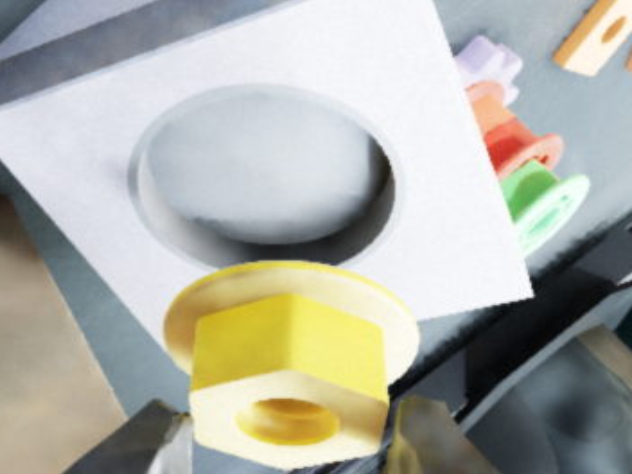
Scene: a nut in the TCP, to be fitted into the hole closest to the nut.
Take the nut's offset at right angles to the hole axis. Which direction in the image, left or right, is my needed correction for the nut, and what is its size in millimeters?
Left, 4.7 mm
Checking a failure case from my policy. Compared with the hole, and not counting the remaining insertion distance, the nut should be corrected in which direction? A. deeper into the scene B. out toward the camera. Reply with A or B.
B
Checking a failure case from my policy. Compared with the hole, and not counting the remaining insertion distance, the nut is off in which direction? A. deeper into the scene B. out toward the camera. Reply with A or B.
A
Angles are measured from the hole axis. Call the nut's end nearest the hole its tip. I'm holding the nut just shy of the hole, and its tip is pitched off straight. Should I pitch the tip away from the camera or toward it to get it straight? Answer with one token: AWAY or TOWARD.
AWAY
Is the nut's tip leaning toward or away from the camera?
It's leaning toward the camera.
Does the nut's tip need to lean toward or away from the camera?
It needs to lean away from the camera.
